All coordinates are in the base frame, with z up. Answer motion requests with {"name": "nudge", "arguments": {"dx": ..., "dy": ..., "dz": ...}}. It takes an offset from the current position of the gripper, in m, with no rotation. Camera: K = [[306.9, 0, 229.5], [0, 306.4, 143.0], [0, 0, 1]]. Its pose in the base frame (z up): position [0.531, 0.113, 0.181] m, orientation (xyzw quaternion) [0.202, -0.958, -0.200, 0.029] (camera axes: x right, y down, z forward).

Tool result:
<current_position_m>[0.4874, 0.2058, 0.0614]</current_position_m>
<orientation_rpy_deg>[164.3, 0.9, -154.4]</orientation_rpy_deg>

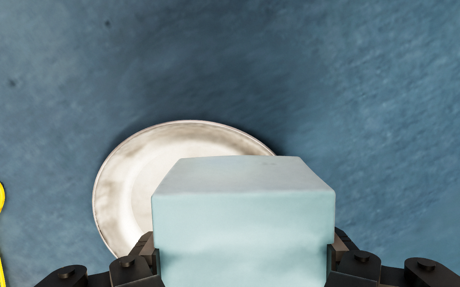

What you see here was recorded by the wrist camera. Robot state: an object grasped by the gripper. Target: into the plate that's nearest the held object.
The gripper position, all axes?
[0.4874, 0.2058, 0.0614]

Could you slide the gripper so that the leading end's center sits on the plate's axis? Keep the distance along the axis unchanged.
{"name": "nudge", "arguments": {"dx": 0.0213, "dy": 0.0257, "dz": 0.0000}}
